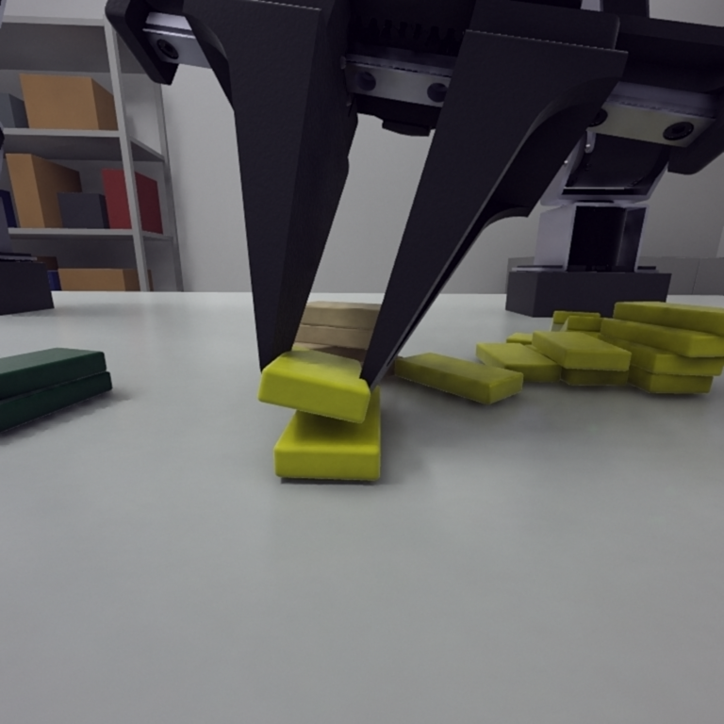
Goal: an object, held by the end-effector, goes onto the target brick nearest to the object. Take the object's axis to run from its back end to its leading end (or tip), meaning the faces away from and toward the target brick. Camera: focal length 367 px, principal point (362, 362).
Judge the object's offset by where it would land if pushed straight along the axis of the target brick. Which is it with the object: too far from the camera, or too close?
Too far from the camera, 1.4 mm.
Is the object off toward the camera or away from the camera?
away from the camera
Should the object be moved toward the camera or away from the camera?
toward the camera
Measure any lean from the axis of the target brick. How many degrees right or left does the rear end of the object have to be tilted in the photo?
14° left.
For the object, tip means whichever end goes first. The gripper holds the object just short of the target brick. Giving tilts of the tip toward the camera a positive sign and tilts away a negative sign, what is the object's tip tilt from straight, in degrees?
+5°
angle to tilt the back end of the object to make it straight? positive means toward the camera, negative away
+5°
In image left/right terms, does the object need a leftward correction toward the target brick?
No
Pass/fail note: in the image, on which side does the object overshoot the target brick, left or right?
Left
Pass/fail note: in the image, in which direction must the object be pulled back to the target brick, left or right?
Right
